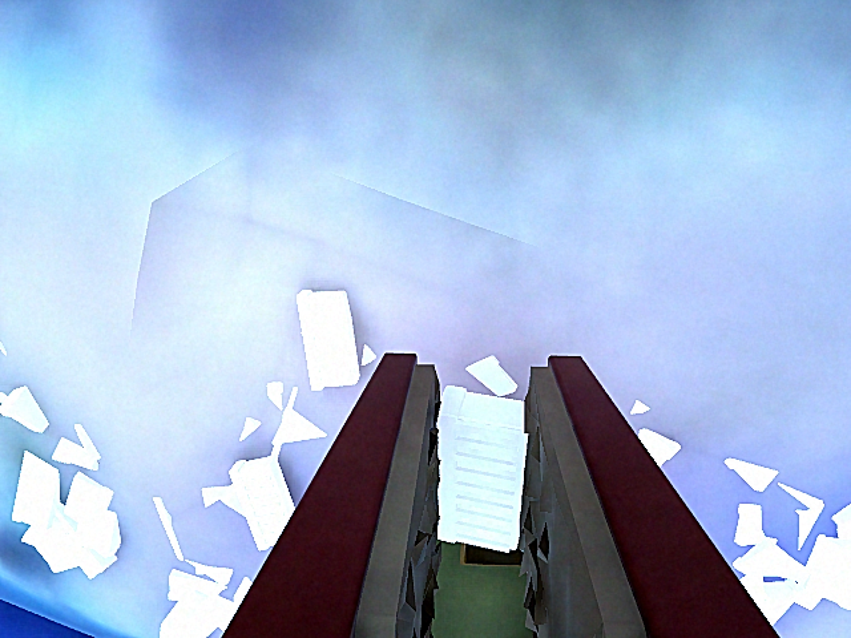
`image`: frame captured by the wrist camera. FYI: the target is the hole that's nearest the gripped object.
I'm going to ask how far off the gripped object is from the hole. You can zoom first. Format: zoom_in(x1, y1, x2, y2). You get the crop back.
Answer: zoom_in(320, 238, 720, 638)
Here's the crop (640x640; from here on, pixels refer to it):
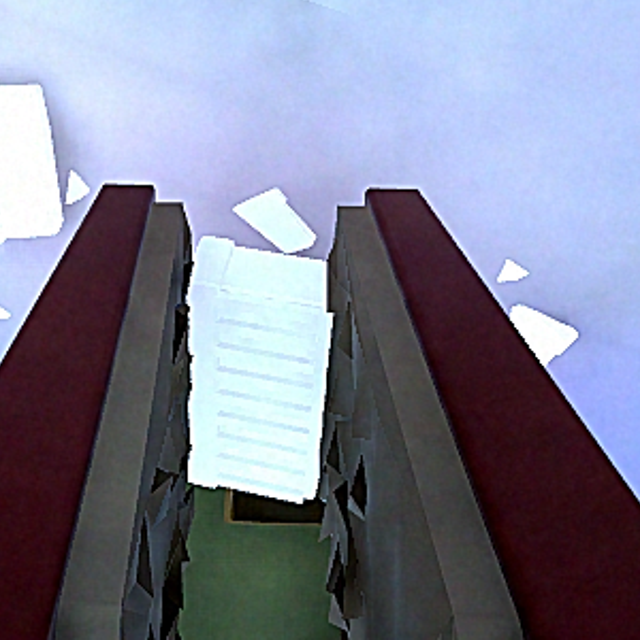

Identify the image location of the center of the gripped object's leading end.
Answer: [255, 470]

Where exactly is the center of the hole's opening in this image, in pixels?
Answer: [292, 500]

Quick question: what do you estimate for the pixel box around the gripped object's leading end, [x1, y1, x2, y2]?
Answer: [186, 431, 323, 512]

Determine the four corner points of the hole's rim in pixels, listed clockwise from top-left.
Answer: [231, 478], [351, 481], [357, 524], [229, 521]

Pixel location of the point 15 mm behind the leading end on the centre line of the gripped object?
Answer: [261, 329]

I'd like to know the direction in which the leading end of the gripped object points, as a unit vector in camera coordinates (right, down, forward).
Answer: [0.02, 0.82, 0.57]

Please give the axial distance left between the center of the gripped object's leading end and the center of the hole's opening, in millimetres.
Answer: 8.6

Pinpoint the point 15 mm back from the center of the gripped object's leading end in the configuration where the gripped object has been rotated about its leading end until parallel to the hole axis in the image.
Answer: [253, 288]

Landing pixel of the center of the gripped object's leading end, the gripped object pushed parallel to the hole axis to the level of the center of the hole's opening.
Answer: [256, 567]

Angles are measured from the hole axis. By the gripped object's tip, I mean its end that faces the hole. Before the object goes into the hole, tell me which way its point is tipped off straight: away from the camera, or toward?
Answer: Away

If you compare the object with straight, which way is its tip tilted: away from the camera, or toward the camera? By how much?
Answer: Away from the camera, 18.7 degrees

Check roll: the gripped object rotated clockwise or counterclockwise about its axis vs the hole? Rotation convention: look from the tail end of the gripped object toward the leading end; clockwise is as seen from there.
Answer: clockwise

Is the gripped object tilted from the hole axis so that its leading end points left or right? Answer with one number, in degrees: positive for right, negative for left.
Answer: -2.2

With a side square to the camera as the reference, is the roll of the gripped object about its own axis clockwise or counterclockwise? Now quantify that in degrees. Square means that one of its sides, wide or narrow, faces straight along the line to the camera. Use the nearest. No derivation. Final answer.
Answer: 10.0° clockwise

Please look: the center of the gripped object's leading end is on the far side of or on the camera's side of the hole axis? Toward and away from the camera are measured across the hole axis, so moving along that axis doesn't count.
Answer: camera's side

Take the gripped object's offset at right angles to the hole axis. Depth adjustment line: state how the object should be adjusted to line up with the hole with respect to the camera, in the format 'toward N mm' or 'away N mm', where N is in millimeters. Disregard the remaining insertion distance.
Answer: away 8.5 mm

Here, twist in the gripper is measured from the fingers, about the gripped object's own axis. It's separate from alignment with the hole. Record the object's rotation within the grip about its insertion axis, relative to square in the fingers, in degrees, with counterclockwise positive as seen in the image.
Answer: -12.5°

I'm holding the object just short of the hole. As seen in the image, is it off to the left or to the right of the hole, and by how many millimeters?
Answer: To the left, 2.9 mm
